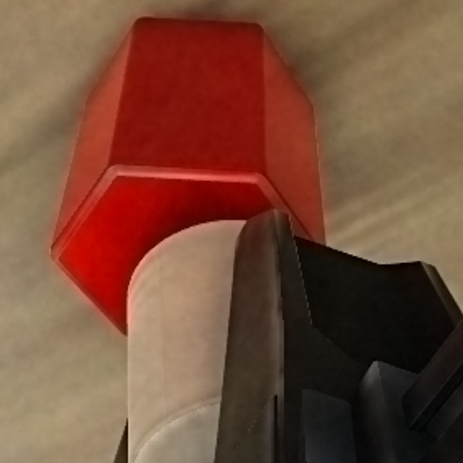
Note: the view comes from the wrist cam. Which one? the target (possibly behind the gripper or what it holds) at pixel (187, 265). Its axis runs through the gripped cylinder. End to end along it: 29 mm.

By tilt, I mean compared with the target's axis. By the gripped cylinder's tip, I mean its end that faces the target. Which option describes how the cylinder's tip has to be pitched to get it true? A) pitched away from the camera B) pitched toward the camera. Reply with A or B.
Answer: B
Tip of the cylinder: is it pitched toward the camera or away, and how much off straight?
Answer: Away, 4°
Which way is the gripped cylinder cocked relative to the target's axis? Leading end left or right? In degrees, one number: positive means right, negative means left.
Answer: -7
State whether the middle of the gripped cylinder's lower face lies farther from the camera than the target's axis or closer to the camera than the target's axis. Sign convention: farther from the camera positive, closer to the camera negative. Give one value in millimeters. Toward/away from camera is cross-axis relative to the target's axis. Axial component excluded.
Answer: -1.1
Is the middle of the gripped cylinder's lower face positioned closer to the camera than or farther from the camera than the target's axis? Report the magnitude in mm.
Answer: 1.1 mm closer
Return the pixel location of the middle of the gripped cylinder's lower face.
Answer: (226,292)
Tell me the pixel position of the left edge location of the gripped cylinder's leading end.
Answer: (127,293)
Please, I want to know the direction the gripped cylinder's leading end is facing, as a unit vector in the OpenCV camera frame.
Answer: [-0.04, -0.53, 0.85]
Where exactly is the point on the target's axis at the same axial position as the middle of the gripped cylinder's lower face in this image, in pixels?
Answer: (184,294)
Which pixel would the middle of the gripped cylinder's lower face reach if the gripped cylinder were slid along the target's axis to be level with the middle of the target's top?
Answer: (227,263)
